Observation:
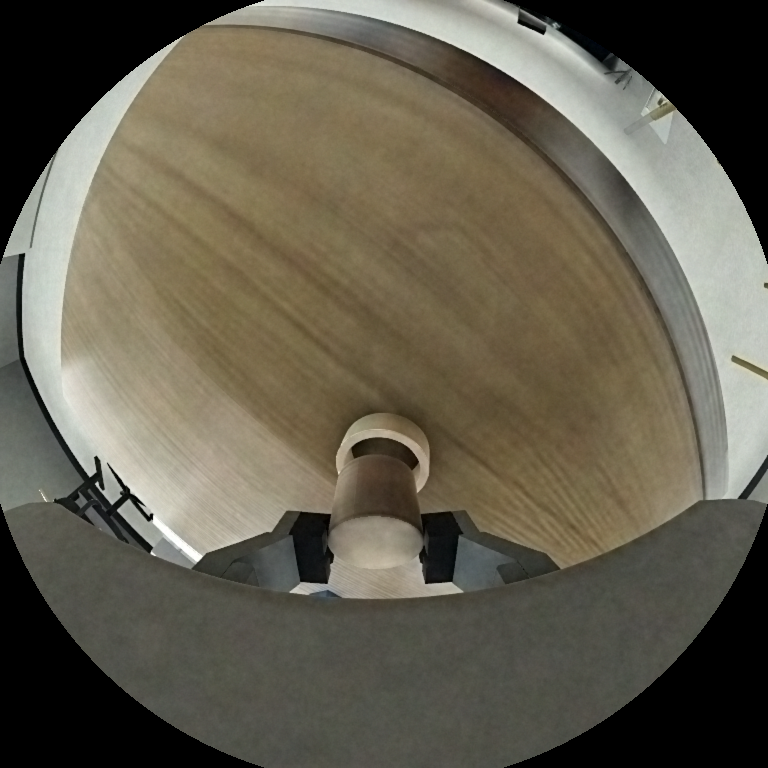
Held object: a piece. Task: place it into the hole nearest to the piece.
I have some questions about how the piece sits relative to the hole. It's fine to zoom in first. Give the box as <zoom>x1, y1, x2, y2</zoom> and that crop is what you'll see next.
<zoom>270, 330, 500, 560</zoom>
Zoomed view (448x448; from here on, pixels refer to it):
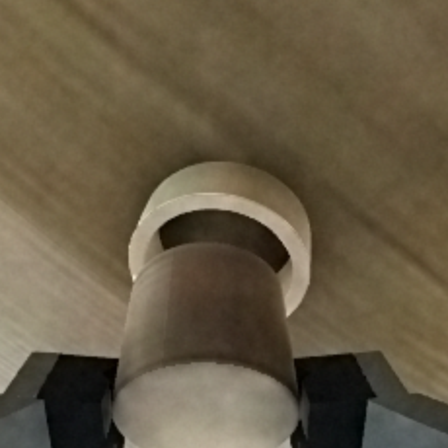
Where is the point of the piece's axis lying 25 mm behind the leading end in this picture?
[206, 402]
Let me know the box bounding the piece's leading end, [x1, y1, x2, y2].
[132, 239, 282, 349]
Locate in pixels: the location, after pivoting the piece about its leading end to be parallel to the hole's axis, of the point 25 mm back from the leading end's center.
[183, 400]
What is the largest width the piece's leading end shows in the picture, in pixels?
151 px
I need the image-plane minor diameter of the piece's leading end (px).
109 px
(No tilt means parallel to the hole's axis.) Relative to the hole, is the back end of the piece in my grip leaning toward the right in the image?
Yes
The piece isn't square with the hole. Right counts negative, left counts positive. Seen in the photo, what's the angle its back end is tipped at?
-8°
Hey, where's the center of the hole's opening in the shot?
[217, 272]
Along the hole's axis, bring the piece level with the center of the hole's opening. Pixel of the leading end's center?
[217, 257]
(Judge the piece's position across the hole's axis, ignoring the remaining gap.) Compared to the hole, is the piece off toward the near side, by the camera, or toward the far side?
Toward the near side, 4.1 mm.
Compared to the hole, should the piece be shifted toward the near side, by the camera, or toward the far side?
Toward the far side, 4.1 mm.
